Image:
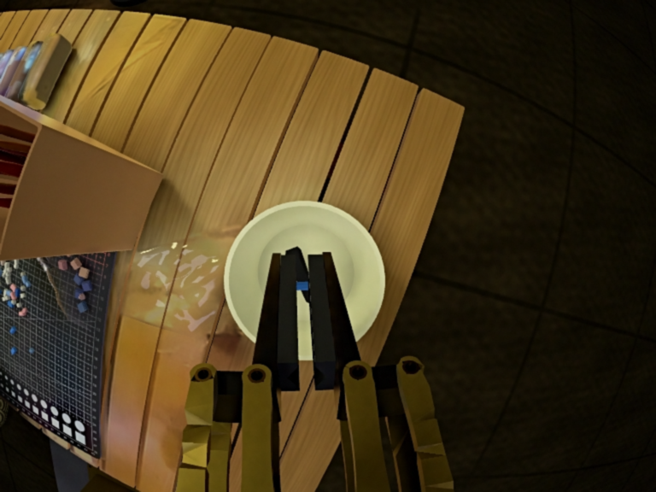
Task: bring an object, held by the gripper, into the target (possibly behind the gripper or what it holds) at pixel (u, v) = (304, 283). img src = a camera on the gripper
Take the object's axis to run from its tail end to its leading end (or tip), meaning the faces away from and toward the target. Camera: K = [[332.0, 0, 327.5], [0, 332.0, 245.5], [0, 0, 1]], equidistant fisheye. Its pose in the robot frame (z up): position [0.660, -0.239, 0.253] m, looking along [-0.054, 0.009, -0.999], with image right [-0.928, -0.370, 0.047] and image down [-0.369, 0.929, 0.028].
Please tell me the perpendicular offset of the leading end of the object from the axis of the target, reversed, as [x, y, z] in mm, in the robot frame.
[-0.7, 0.1, 0.0]
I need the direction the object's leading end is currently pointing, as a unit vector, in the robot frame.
[0.04, 0.01, -1.00]
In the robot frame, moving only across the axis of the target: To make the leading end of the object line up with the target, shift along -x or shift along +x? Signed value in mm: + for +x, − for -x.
-0.7
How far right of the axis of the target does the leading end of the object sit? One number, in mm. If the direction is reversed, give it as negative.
-0.6
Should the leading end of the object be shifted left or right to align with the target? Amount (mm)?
Right, 0.6 mm
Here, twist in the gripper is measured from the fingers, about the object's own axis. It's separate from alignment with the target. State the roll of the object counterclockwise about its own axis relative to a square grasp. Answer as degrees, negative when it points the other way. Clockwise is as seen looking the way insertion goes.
1
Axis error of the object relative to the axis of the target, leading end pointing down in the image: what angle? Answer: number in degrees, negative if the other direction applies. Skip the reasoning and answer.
0
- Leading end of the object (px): x=302, y=285
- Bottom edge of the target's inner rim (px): x=304, y=355
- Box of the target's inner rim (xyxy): [228, 206, 380, 355]
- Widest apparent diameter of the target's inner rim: 151 px
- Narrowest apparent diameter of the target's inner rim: 149 px
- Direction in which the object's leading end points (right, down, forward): [-0.09, -0.03, 1.00]
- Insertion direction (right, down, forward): [-0.05, -0.03, 1.00]
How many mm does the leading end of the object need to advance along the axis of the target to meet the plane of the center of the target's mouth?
Unclear when looking along the axis: roughly 0 to 14 mm. A look from the side would settle it.
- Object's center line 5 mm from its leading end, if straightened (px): x=302, y=286
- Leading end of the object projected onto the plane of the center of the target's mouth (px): x=302, y=282
